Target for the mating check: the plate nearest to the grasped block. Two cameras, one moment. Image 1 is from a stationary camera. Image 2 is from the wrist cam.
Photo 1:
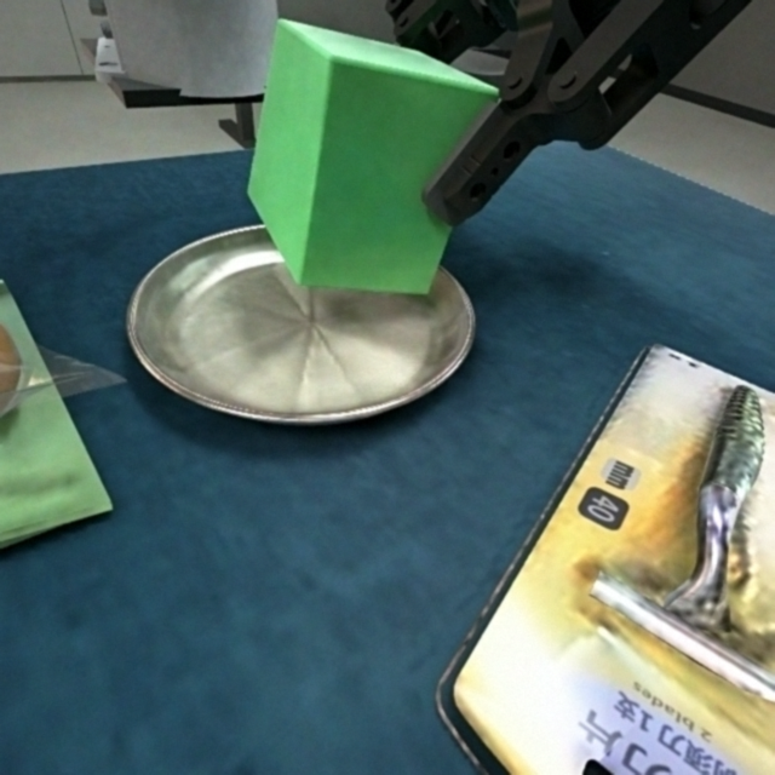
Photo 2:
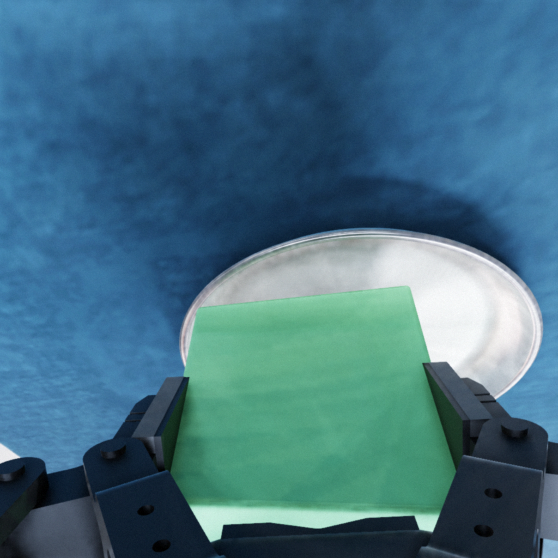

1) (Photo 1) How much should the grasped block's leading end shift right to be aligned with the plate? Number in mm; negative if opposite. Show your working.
Leading end at (335, 243), plate at (310, 297)
Gap along the axis ≈ 12.4 mm
Pushed straight in, it lands at (335, 269)
Its miss has a component of 24.6 px right
Scale that way ≈ 2.31 px/mm
Offset = 24.6 / 2.31 = 10.6 mm
Final answer: -10.6
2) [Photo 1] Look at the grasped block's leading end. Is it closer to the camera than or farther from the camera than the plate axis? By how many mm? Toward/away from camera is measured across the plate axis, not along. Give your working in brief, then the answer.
Photo 1: leading end at (335, 243), plate at (310, 297)
Photo 2: leading end at (307, 362), plate at (354, 359)
Let g be the gap along the axis, d the offset away from photo 1's camera, and s the offset to the right in photo 1
s ≈ 10.7 mm
In photo 1 it looks 23.2 mm out along the axis: 0.83 g + 0.56 d - 0.02 s = 23.2
In photo 2 it looks -16.8 mm across the axis (right is positive): -0.91 d + 0.42 s = -16.8
Solving: g = 12.4 mm, d = 23.4 mm
Final answer: 23.4 mm farther
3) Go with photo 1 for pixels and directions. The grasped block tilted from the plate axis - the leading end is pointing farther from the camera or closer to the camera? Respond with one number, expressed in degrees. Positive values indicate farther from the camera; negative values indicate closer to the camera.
-1
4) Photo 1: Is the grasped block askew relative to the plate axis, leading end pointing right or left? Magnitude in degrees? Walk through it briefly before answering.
Leading end at (335, 243)
50 mm back along its center line: (374, 124)
If it were straight, that would be at (339, 116)
The difference has a component of 35.0 px right
At about 2.73 px/mm, that's 35.0 / 2.73 = 12.8 mm
Its rear end leans asin(12.8 / 50) = 15° that way, so its leading end points left
Final answer: 15° left
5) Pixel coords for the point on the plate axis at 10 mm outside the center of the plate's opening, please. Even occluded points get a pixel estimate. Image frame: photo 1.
(309, 276)
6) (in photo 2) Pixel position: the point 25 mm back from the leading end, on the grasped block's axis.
(313, 415)
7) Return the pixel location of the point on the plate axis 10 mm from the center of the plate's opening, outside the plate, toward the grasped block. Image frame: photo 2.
(356, 381)
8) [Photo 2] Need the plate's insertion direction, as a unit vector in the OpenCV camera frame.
[0.01, -0.74, 0.67]
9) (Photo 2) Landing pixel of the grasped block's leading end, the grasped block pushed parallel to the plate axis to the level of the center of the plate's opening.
(306, 334)
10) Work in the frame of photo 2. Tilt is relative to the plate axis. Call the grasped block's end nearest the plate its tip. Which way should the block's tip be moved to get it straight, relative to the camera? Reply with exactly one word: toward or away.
toward
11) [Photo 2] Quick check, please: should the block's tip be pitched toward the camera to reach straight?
Yes
